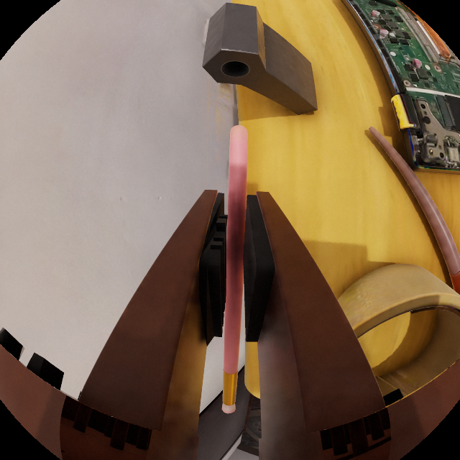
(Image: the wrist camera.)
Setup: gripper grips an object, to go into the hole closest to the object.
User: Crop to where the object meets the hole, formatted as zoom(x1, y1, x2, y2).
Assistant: zoom(140, 30, 330, 220)
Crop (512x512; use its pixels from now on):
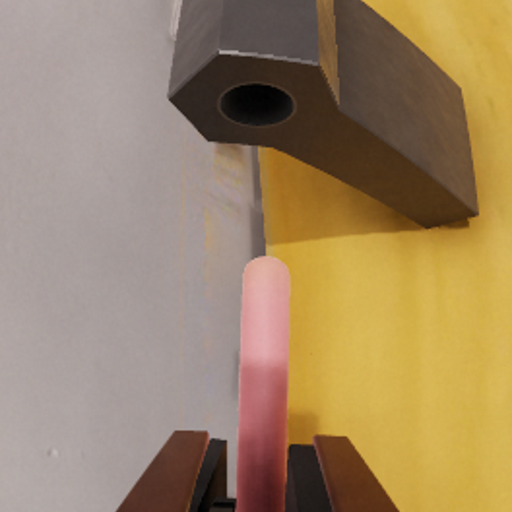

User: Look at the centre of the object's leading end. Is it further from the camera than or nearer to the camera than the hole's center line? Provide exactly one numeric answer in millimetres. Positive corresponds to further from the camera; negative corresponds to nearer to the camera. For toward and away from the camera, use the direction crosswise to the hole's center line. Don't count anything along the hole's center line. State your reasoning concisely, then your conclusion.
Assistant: Leading end at (266, 260), hole at (256, 106)
Gap along the axis ≈ 27.4 mm
Pushed straight in, it lands at (271, 118)
Its miss has a component of 12.3 px further from the camera
Scale that way ≈ 3.56 px/mm
Offset = 12.3 / 3.56 = 3.5 mm
Answer: 3.5

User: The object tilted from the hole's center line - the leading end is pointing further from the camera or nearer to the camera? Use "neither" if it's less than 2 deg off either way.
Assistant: neither

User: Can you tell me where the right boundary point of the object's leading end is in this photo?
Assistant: (287, 260)

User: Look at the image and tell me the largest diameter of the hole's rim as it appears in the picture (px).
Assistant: 74 px

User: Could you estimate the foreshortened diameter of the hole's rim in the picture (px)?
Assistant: 42 px

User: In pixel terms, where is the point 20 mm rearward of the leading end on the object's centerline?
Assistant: (263, 389)

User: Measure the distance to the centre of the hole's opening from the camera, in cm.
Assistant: 9.3 cm

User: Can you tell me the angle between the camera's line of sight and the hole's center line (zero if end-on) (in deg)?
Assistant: 50 deg

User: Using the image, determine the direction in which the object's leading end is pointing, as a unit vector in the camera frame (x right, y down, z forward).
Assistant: [0.03, -0.99, -0.11]

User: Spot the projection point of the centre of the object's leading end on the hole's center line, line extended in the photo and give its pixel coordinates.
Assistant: (250, 250)

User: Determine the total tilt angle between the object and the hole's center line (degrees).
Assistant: 1 deg
